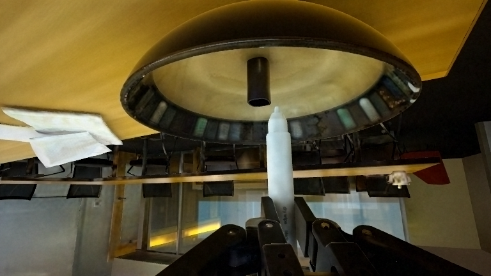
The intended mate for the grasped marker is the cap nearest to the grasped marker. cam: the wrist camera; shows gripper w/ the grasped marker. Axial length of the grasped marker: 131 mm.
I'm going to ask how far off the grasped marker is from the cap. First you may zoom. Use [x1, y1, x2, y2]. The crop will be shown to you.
[230, 70, 330, 170]
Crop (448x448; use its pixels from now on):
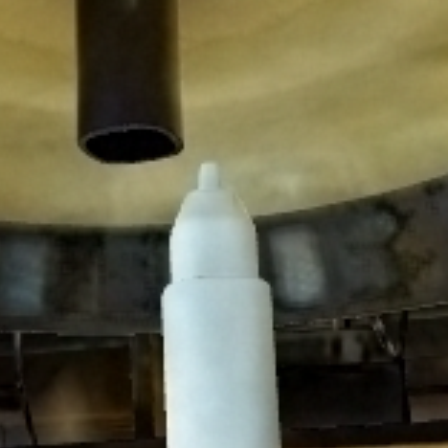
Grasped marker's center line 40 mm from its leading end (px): (219, 379)

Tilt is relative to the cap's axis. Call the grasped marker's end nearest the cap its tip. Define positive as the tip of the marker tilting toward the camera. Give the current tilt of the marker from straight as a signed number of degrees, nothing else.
-7

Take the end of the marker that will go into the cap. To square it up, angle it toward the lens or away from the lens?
Toward the lens
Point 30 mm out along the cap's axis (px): (135, 311)
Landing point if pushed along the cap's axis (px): (208, 150)

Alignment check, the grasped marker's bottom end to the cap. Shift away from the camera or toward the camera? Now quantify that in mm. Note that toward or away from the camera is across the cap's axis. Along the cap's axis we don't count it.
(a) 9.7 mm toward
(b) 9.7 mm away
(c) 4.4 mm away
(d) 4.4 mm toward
d

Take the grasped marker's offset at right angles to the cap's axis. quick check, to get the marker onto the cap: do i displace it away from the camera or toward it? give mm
toward the camera, 4.4 mm
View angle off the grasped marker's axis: 63°
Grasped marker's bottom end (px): (208, 163)
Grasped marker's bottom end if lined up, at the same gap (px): (131, 158)
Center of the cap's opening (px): (130, 145)

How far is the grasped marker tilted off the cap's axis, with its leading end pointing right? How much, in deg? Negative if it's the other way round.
0

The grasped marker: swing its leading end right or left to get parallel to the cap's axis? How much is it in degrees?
0°
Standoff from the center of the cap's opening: 2.5 mm
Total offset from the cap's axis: 14.4 mm
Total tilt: 7°
